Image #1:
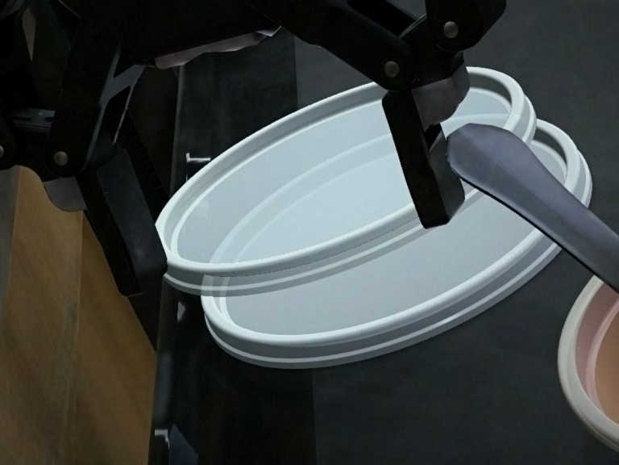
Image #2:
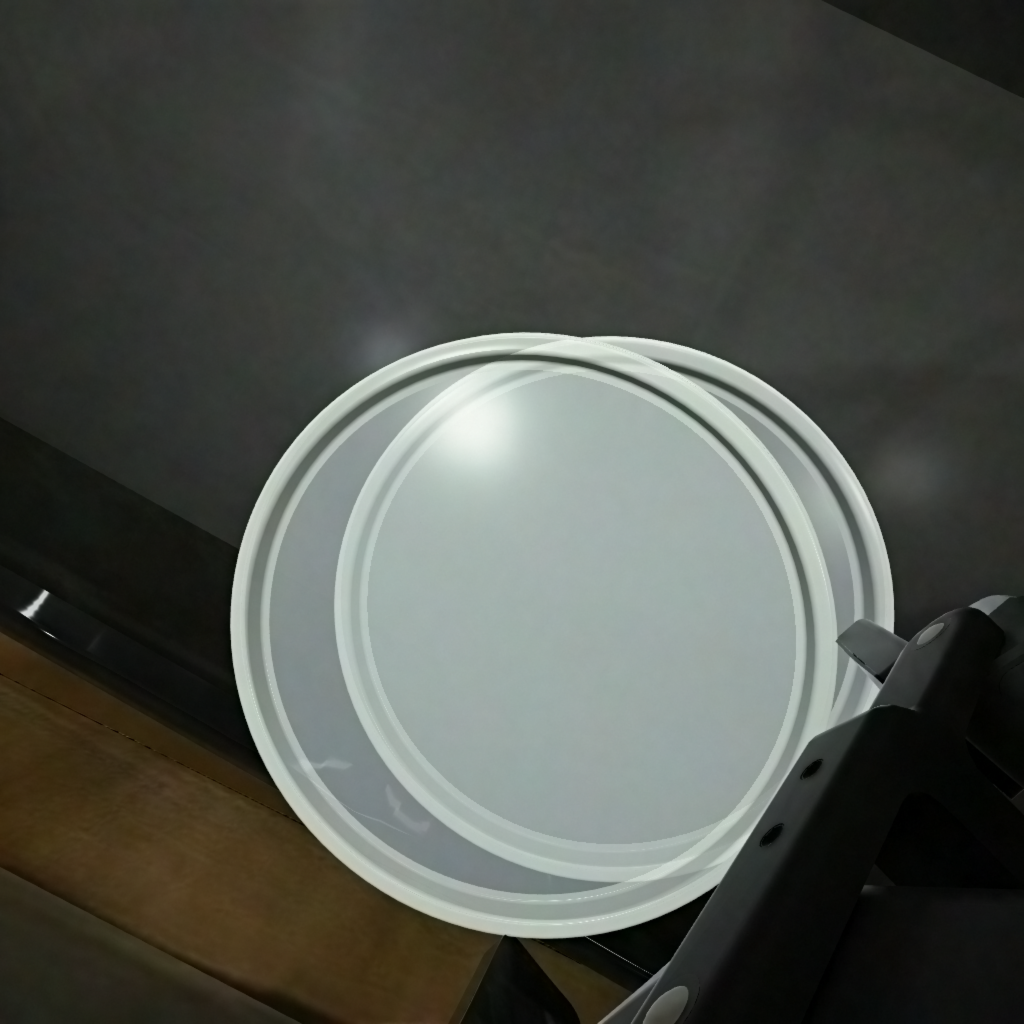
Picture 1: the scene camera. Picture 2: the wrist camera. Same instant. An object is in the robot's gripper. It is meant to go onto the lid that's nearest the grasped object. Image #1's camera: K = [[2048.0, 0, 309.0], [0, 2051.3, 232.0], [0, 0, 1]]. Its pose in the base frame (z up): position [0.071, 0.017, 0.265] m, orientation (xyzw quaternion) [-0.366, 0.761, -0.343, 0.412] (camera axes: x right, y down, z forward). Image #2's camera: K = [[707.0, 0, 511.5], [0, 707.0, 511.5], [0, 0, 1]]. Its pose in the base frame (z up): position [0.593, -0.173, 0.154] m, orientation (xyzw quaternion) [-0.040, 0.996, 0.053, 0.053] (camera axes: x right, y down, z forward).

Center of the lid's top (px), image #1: (385,220)
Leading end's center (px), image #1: (344,185)
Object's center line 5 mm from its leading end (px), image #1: (338,171)
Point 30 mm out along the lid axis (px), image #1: (347,133)
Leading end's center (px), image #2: (518,635)
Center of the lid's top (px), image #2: (602,621)
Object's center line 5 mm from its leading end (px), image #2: (514,641)
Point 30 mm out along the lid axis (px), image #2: (604,666)
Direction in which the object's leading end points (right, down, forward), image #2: [0.17, -0.07, 0.98]
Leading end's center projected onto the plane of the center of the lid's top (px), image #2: (522,624)
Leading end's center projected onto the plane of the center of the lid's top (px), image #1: (354,209)
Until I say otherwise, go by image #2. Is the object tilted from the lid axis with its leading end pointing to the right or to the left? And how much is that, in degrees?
3.3° right
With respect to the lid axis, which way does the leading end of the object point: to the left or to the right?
Right
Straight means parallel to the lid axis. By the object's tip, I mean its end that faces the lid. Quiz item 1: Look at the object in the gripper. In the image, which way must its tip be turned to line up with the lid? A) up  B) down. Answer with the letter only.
A
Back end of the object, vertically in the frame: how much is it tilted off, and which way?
1.6°, up
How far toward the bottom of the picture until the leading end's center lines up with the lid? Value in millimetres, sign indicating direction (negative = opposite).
-1.2
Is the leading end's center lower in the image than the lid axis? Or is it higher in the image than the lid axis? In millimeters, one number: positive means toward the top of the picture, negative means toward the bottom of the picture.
-1.2
